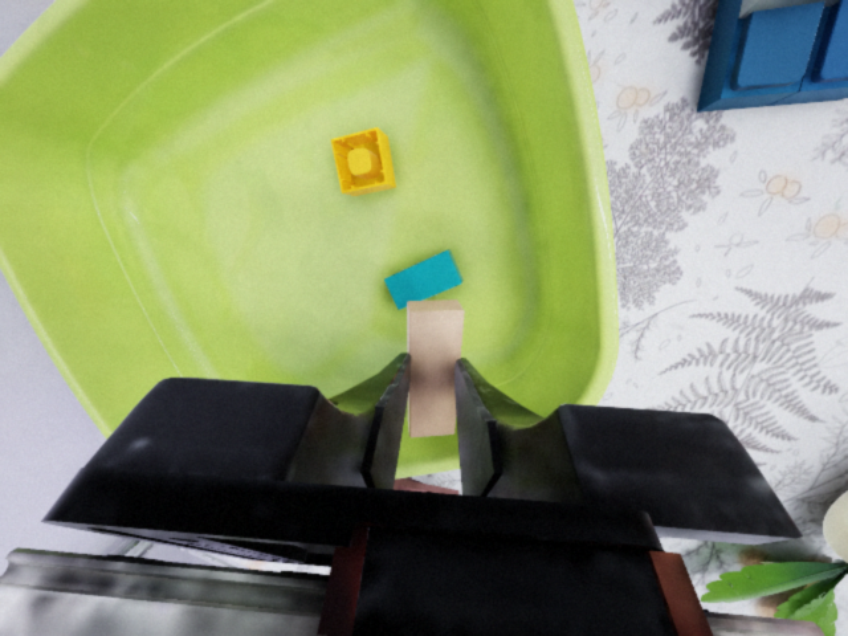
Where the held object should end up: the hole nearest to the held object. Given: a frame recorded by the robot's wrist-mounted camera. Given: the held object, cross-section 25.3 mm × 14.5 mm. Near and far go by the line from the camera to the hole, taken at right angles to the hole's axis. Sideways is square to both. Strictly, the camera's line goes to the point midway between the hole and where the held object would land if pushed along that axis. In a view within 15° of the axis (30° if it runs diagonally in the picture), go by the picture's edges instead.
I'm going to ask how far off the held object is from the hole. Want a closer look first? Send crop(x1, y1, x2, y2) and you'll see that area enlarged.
crop(240, 220, 620, 600)
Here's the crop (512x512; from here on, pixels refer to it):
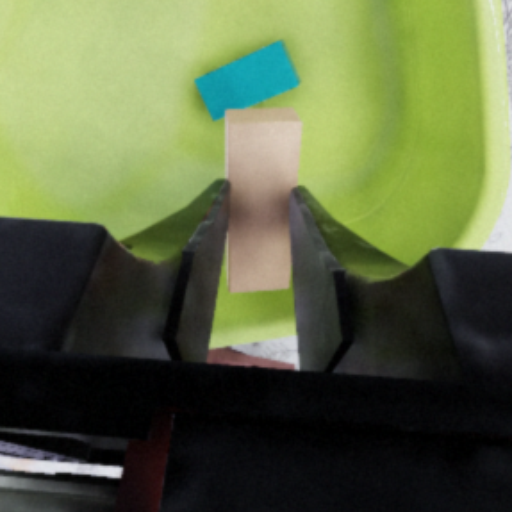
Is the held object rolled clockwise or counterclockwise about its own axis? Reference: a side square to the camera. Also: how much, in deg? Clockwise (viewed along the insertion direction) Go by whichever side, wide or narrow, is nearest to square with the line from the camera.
counterclockwise, 9°
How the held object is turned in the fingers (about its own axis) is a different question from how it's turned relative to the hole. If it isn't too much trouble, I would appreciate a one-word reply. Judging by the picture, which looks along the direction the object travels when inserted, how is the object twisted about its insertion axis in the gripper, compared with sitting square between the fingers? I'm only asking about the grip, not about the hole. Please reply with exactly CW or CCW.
CCW
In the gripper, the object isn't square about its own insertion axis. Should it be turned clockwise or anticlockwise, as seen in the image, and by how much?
clockwise, 10°
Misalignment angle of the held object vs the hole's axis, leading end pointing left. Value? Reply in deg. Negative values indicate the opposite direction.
-15
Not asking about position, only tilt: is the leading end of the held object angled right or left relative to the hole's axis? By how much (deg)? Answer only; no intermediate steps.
right, 15°
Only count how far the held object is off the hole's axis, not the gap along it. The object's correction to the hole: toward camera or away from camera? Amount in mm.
Toward camera, 1.6 mm.
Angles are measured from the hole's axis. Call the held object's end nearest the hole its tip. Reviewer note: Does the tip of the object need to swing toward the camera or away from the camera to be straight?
The tip needs to swing 6° away from the camera.
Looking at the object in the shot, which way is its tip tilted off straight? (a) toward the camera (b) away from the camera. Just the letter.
a
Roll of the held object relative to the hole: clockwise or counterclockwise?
counterclockwise
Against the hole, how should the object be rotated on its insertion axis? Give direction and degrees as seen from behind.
Clockwise 9°
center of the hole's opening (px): [235, 378]
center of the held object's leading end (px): [256, 278]
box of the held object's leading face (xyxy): [225, 264, 289, 294]
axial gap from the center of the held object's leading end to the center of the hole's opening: 79.6 mm
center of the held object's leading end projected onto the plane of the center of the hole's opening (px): [221, 367]
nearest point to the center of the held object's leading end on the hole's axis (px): [274, 291]
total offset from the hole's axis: 9.0 mm
